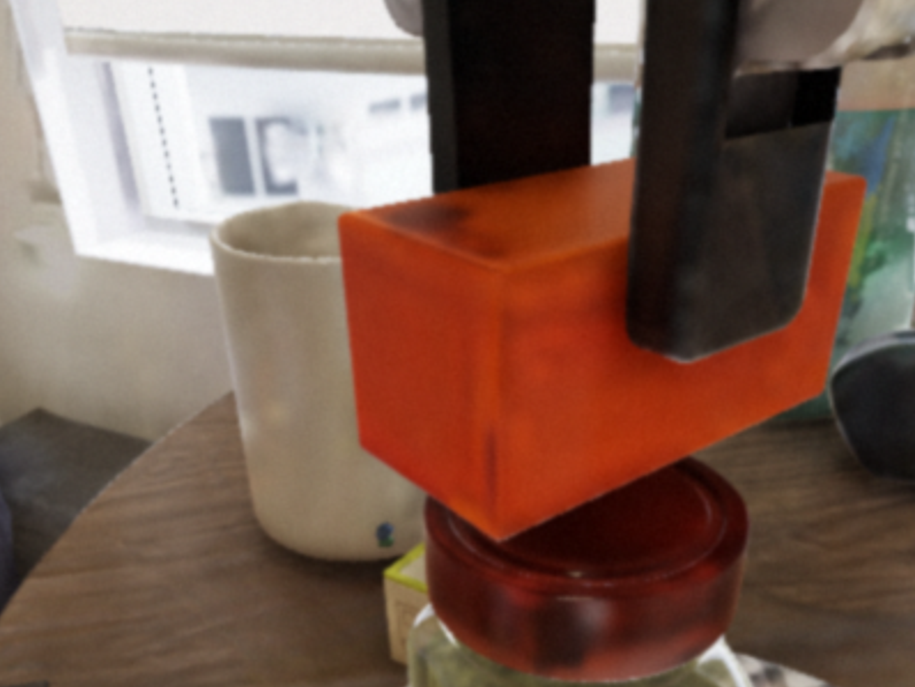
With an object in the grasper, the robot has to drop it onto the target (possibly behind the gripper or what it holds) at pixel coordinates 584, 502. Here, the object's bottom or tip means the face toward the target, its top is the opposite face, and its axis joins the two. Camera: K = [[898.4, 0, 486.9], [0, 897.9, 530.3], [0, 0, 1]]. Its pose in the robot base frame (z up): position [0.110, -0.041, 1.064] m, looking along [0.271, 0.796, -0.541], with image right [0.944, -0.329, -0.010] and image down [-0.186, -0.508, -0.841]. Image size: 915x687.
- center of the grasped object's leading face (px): (602, 421)
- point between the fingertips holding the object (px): (596, 300)
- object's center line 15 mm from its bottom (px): (610, 312)
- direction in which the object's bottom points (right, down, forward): [0.01, 0.84, 0.55]
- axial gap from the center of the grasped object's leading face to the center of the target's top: 9.4 mm
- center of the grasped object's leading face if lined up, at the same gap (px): (587, 439)
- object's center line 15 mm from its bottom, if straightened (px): (609, 311)
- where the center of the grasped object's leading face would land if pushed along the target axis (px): (598, 482)
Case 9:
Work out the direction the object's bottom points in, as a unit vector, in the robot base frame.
[0.00, 0.01, -1.00]
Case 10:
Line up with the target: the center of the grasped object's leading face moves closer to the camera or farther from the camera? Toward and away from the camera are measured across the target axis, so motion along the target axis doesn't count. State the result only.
closer
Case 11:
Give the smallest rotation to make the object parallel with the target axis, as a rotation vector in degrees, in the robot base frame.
[-1, 0, 0]
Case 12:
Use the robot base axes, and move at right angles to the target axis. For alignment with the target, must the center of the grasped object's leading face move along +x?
no
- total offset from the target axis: 5.9 mm
